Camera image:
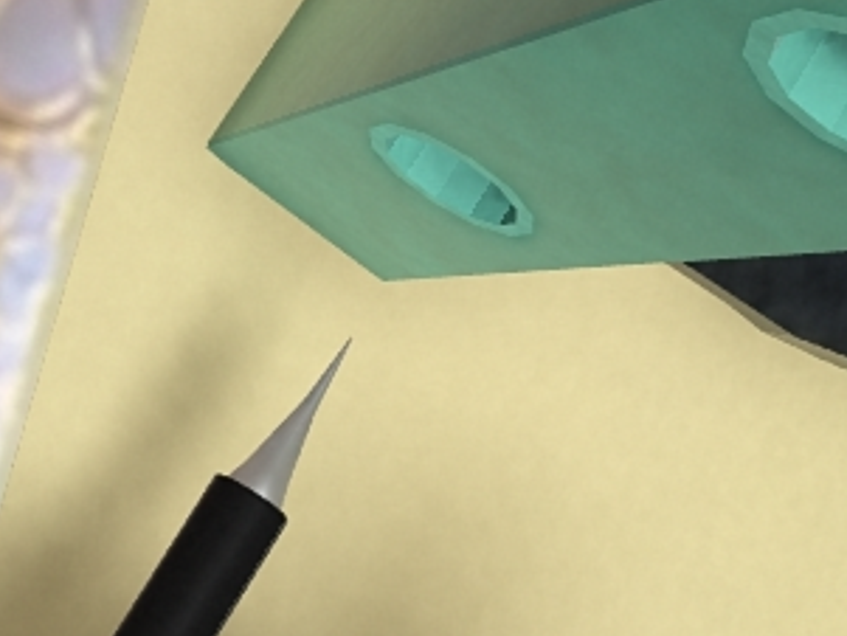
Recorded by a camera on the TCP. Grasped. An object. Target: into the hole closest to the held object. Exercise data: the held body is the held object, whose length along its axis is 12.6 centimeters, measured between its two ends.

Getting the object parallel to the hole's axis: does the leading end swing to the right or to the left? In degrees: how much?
0.3 degrees right

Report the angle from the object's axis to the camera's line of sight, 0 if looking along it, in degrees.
78.3

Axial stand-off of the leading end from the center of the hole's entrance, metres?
0.0155 m

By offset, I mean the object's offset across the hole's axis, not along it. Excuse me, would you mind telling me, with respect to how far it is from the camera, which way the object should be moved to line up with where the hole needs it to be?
Farther from the camera

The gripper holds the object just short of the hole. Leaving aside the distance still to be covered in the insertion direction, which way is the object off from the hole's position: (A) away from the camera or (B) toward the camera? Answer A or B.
B

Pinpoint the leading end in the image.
(352, 337)

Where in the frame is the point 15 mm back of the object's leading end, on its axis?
(246, 506)

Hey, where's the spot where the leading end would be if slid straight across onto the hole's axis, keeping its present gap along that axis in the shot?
(347, 343)

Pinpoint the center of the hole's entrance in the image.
(450, 181)

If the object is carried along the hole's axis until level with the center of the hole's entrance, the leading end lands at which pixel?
(457, 171)
